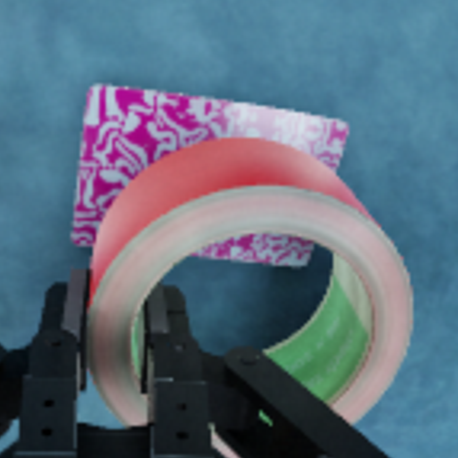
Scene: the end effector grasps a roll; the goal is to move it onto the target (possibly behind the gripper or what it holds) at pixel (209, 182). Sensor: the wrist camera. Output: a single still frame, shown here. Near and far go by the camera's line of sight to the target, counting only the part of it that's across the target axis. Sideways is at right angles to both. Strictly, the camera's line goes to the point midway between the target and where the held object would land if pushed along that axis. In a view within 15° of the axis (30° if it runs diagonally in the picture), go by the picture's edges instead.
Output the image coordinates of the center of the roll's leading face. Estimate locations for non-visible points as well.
(233, 273)

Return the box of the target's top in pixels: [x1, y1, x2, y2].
[71, 86, 349, 266]

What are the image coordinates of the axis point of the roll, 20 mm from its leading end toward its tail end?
(242, 302)

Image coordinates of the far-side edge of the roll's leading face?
(271, 376)

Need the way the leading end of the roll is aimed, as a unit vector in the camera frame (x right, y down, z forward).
[0.01, -0.55, 0.84]

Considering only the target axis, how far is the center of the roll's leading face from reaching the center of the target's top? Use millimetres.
7.0 mm

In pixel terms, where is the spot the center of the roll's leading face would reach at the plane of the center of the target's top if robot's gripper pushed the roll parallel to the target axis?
(229, 262)

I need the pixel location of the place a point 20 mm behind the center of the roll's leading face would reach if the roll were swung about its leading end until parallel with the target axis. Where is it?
(245, 305)

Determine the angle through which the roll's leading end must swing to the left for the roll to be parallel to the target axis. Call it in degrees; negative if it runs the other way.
1.3

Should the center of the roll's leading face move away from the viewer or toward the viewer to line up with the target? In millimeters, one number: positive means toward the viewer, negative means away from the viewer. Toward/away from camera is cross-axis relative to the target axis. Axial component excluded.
33.1

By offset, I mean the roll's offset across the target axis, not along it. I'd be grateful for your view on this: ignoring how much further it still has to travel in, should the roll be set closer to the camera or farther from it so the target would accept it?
closer

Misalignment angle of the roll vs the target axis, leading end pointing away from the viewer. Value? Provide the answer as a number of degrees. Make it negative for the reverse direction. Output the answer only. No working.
4.6

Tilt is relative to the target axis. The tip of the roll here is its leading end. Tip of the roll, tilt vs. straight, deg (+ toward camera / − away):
-4.6°
